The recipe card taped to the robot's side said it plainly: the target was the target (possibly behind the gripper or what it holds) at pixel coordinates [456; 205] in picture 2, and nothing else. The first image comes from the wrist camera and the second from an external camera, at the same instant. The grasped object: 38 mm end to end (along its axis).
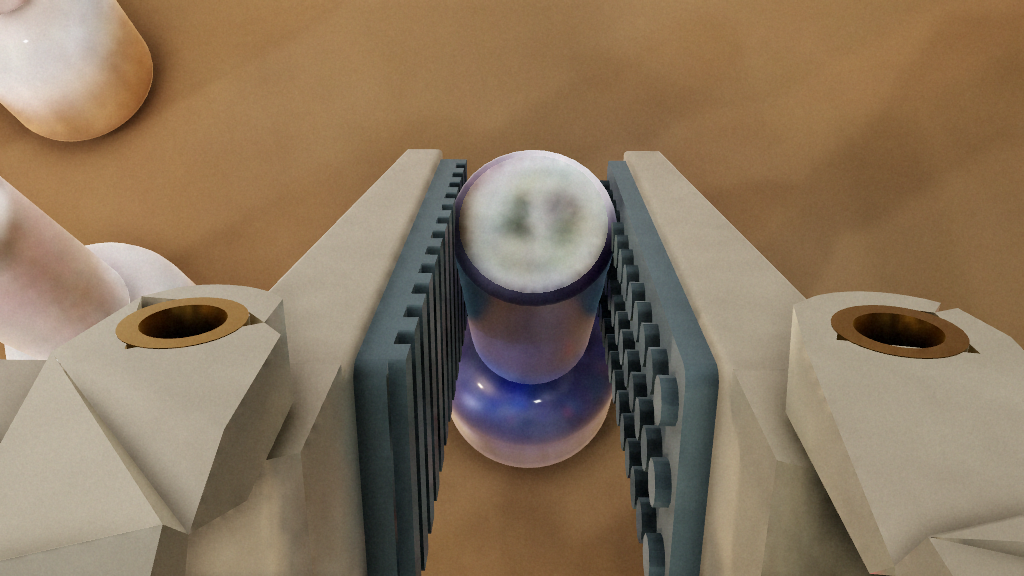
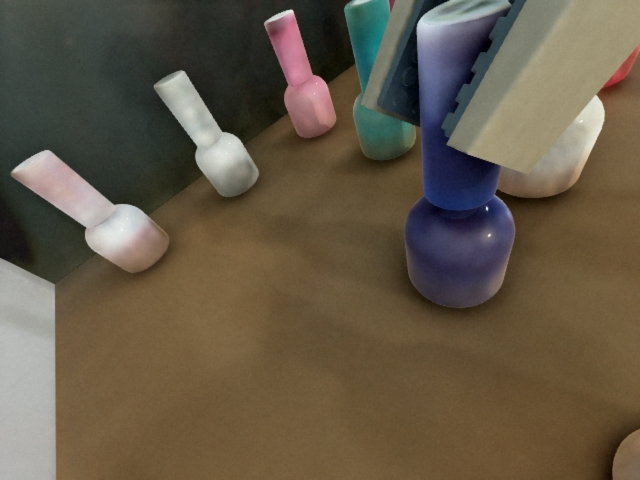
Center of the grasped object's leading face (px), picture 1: (530, 327)
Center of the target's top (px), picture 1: (528, 335)
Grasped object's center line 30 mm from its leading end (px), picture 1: (532, 250)
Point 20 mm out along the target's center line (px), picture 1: (528, 288)
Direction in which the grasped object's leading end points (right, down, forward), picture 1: [0.01, 0.32, 0.95]
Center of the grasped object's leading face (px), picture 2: (458, 188)
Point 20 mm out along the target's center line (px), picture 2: (460, 139)
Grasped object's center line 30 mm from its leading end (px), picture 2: (468, 58)
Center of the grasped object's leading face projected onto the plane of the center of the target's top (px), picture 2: (457, 204)
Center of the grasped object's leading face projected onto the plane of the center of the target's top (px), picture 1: (530, 338)

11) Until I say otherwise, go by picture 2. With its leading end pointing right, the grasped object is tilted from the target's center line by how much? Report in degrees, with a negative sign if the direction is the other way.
-0.7

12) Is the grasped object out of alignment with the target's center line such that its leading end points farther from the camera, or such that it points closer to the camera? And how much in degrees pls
Closer, 1.1°

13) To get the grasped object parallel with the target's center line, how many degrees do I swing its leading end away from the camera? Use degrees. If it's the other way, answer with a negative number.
1.1

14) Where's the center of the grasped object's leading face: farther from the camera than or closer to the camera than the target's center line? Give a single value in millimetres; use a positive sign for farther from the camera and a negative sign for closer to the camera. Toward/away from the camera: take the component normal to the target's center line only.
1

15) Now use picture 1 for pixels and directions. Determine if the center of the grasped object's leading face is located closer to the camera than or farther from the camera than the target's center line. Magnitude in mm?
0 mm
